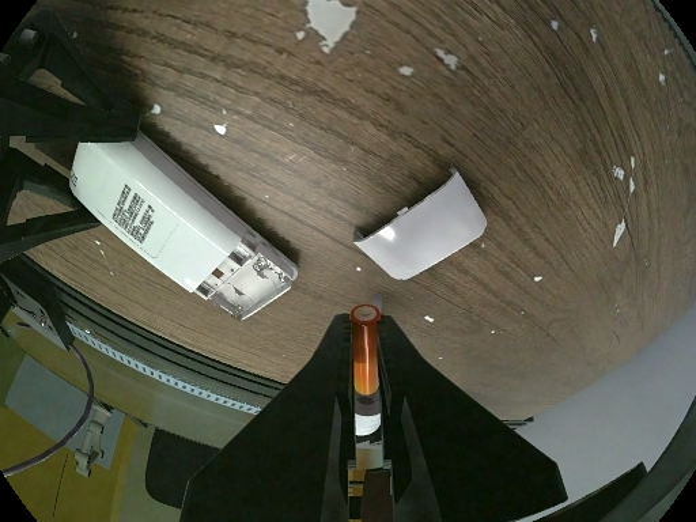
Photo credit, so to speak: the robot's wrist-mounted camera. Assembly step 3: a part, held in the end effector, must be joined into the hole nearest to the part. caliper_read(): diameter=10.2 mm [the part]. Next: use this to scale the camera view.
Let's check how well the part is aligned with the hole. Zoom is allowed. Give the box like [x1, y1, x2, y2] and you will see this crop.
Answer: [300, 320, 440, 460]
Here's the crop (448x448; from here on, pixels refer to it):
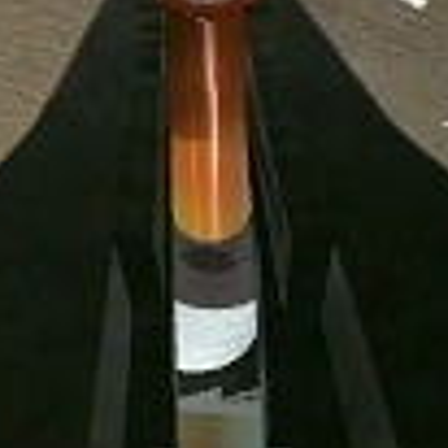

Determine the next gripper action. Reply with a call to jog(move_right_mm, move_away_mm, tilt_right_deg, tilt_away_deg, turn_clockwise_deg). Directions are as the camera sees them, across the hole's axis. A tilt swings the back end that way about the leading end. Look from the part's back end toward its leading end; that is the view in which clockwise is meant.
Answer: jog(0.8, -1.8, 6, -10, 0)
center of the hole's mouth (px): (212, 234)
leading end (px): (210, 213)
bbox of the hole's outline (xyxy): [173, 200, 251, 270]
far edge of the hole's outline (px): (219, 200)
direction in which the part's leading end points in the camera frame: [0.05, 0.86, 0.51]
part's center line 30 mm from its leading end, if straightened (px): (231, 108)
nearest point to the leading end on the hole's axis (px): (214, 225)
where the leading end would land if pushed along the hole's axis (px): (209, 222)
